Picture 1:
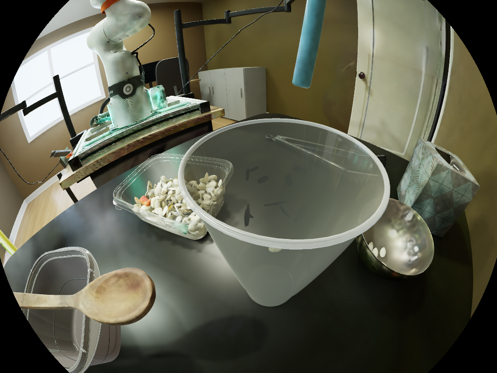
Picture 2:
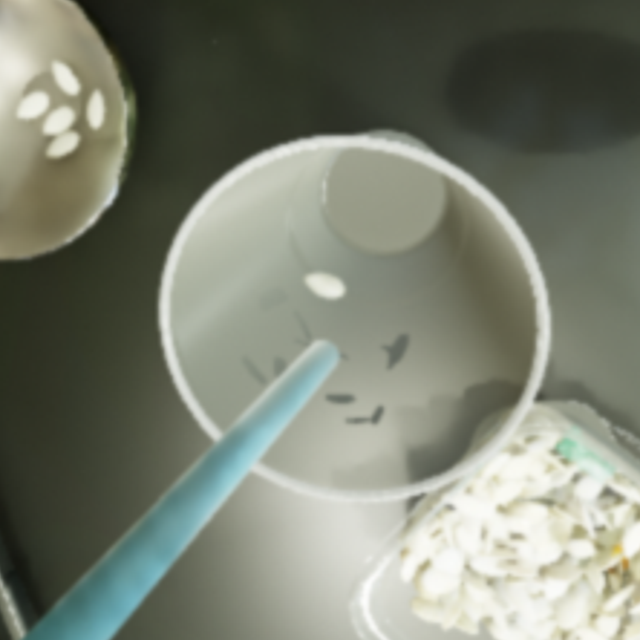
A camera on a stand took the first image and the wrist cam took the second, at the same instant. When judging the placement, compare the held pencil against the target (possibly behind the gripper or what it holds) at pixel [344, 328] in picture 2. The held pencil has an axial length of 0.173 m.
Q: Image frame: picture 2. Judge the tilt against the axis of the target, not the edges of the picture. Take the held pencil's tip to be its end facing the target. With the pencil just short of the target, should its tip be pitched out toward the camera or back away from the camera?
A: Out toward the camera

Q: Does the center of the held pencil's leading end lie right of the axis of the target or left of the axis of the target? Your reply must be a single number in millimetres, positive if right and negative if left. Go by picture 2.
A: -2.5

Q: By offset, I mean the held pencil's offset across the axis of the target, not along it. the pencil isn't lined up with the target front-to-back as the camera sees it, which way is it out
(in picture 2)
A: forward, toward the camera

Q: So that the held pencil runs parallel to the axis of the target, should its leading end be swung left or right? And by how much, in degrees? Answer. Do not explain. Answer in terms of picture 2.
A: left, 9°

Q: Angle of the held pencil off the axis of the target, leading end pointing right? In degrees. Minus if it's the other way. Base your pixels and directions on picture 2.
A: 9
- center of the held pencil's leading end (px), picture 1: (300, 86)
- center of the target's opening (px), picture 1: (287, 150)
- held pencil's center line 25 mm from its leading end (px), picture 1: (312, 24)
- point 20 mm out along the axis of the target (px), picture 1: (289, 108)
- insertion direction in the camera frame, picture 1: [0.05, 0.77, 0.64]
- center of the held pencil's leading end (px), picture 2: (325, 354)
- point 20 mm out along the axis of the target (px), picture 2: (335, 360)
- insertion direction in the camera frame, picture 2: [0.21, -0.22, 0.95]
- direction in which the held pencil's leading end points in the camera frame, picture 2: [0.36, -0.15, 0.92]
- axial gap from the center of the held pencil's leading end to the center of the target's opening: 29.9 mm
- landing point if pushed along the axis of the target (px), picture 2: (340, 307)
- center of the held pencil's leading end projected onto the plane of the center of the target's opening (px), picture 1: (295, 156)
